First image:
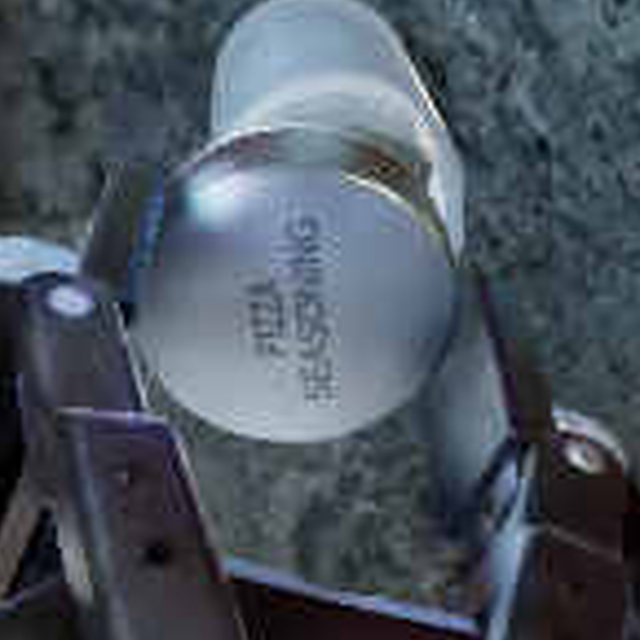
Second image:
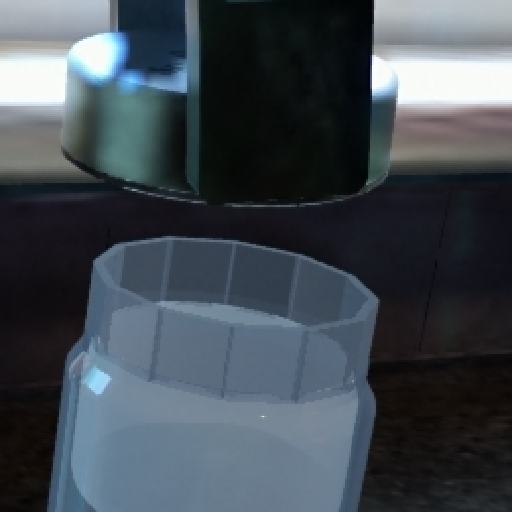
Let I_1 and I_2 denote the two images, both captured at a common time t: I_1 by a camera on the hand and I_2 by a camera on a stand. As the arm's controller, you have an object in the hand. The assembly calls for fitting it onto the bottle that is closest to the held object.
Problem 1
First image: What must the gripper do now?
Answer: Tilt the object's rear end 3.6° to the near side, pivoting on its leading end. Move the object 8.1 mm right and 2.4 mm to the far side. Then push it straight on.
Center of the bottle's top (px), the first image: (343, 232)
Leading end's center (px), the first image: (293, 266)
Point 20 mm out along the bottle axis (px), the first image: (354, 286)
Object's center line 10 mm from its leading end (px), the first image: (297, 299)
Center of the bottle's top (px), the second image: (234, 280)
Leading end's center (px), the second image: (221, 157)
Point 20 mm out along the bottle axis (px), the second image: (256, 138)
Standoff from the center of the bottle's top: 15.1 mm
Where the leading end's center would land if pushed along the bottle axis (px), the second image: (206, 260)
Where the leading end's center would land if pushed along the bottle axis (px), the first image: (289, 226)
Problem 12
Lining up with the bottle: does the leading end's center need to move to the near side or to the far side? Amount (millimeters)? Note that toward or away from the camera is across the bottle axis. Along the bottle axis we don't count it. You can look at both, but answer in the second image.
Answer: 7.3 mm to the near side
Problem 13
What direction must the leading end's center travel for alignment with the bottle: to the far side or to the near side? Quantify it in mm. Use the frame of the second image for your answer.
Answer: 7.3 mm to the near side
